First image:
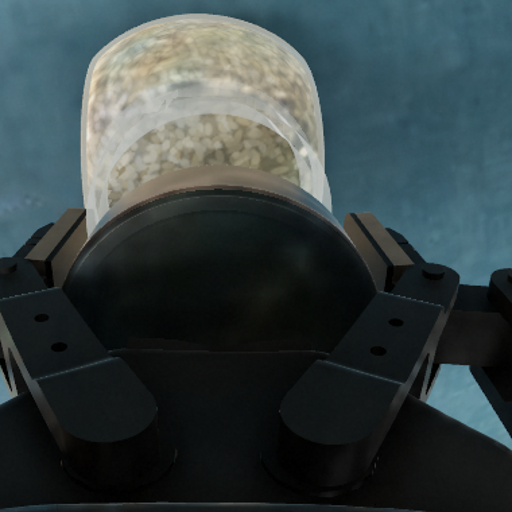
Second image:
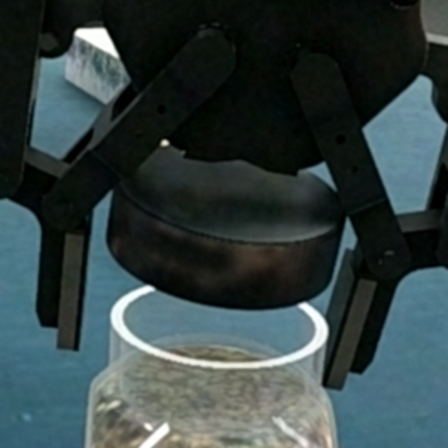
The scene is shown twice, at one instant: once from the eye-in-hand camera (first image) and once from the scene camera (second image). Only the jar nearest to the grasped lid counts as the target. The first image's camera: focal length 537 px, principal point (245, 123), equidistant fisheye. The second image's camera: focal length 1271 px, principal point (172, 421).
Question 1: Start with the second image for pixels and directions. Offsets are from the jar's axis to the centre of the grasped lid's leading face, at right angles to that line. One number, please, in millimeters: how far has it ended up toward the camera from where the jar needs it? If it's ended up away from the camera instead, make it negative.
-13.7 mm
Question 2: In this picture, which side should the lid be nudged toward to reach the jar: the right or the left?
It should be nudged toward the right.
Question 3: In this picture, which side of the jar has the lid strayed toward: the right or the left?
It has strayed toward the left.
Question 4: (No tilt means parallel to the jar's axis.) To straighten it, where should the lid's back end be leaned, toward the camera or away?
It should be leaned away from the camera.
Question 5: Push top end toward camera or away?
away
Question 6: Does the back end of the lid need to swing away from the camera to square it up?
Yes
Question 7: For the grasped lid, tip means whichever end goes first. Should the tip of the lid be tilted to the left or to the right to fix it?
The tip should be tilted to the right.
